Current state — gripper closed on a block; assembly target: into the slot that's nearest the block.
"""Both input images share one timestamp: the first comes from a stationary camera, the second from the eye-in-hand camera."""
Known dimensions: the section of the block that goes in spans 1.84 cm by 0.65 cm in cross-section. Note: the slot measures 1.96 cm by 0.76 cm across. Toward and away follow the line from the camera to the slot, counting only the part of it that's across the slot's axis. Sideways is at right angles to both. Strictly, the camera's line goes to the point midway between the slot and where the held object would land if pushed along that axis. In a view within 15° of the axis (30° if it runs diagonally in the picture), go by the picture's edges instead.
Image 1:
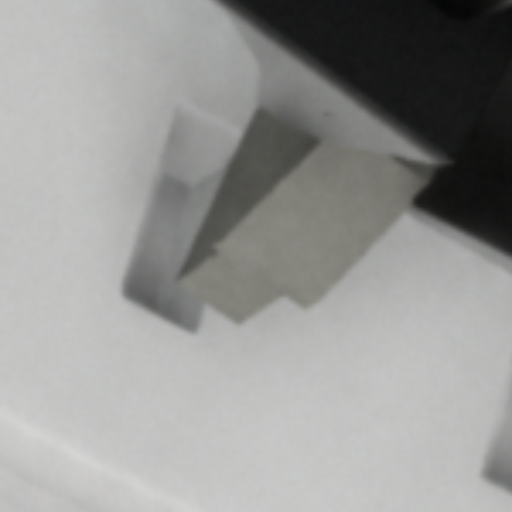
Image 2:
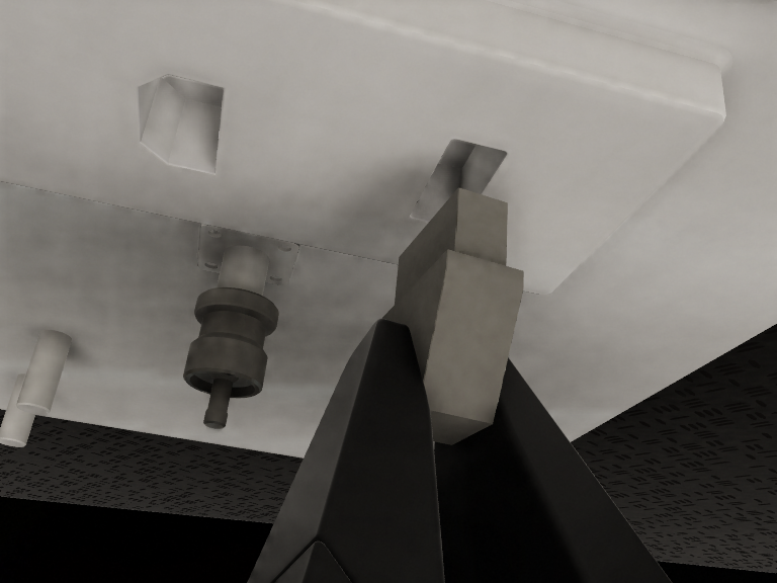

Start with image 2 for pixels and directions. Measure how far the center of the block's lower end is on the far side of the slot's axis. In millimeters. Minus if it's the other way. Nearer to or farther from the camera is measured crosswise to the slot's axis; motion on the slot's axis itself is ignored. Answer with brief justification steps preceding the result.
Image 2: leading end at (449, 232), slot at (455, 187)
Image 1: leading end at (247, 217), slot at (188, 216)
Let g be the gap along the axis, d the offset away from image 2's camera, and s the offset to the right in image 2
s ≈ -0.3 mm
In image 2 it looks 5.6 mm out along the axis: 0.82 g + 0.57 d = 5.6
In image 1 it looks 2.8 mm across the axis (down is positive): -0.75 d - 0.67 s = 2.8
Solving: g = 9.2 mm, d = -3.5 mm
Answer: -3.5

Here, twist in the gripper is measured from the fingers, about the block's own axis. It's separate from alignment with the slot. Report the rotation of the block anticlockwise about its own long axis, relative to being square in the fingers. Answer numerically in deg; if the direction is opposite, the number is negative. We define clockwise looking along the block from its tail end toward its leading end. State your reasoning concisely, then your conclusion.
Across its leading end, its midline runs from (426, 225) to (472, 238)
Square in the fingers, that would run from (426, 224) to (472, 239)
So it's rolled about 1° anticlockwise
Answer: +1

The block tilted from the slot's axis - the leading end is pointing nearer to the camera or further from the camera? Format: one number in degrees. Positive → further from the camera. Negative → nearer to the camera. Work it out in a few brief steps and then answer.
If it were straight, the block would be seen about 58° from end-on
It's seen about 58° from end-on
Its tail end leans 58 - 58 = 0°
Answer: 0

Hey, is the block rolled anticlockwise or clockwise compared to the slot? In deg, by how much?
clockwise, 7°
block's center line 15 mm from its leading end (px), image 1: (339, 154)
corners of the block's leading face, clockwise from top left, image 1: (255, 109), (317, 153), (239, 326), (174, 282)
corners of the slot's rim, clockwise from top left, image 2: (451, 139), (508, 152), (458, 229), (408, 218)
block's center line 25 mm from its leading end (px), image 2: (437, 420)
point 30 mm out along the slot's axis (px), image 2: (440, 396)
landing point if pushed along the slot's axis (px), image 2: (453, 172)
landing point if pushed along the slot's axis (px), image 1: (191, 255)

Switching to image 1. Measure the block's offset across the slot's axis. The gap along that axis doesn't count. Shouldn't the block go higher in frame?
Yes

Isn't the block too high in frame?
No
